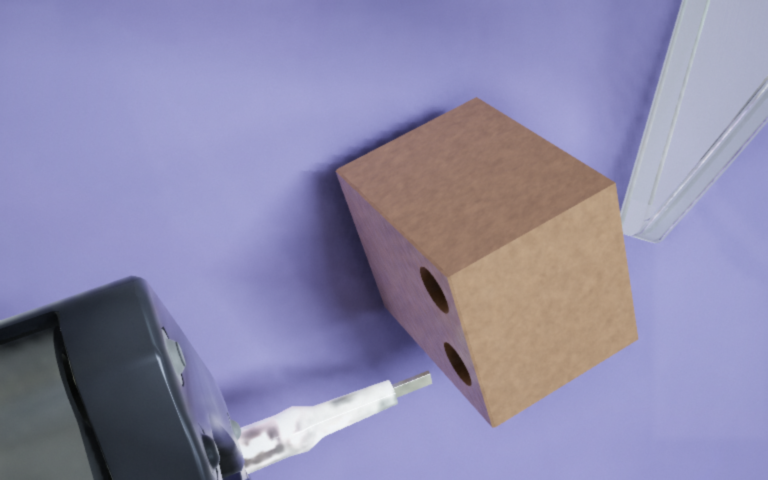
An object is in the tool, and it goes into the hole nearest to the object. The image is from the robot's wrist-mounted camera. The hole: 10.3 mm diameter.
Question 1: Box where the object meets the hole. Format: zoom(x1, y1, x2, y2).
zoom(280, 240, 520, 480)
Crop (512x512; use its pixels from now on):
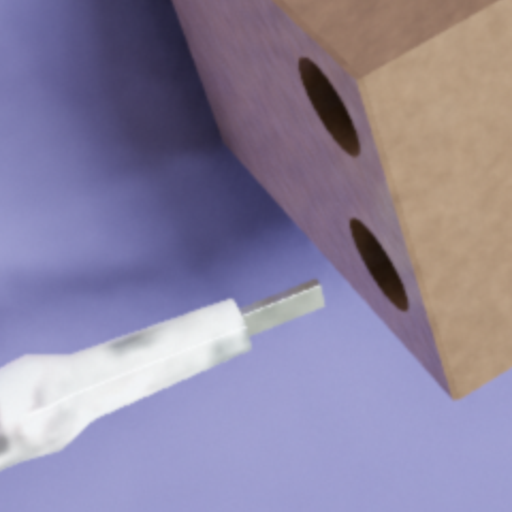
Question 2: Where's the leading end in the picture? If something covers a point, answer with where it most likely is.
[321, 292]
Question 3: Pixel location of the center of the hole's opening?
[378, 264]
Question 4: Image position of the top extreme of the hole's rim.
[351, 218]
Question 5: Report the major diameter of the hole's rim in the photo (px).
109 px
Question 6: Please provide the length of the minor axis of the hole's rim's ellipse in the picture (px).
24 px
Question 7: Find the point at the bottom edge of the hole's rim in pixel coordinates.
[406, 312]
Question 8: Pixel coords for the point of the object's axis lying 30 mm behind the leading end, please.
[28, 408]
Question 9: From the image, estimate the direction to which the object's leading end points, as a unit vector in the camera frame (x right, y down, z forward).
[0.92, -0.33, 0.19]
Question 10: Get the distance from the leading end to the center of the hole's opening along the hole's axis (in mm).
5.7 mm
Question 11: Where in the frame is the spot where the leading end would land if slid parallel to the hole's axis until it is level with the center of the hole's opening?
[370, 263]
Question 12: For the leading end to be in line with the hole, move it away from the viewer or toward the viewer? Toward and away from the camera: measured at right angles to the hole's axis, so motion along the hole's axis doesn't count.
Toward
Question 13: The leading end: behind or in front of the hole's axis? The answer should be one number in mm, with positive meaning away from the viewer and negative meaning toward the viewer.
2.7
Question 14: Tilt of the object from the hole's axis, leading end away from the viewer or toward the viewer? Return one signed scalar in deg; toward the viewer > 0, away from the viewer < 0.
0
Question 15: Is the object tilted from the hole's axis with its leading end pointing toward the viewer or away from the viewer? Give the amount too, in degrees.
0°
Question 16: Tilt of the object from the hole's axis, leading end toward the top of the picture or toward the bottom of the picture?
Down
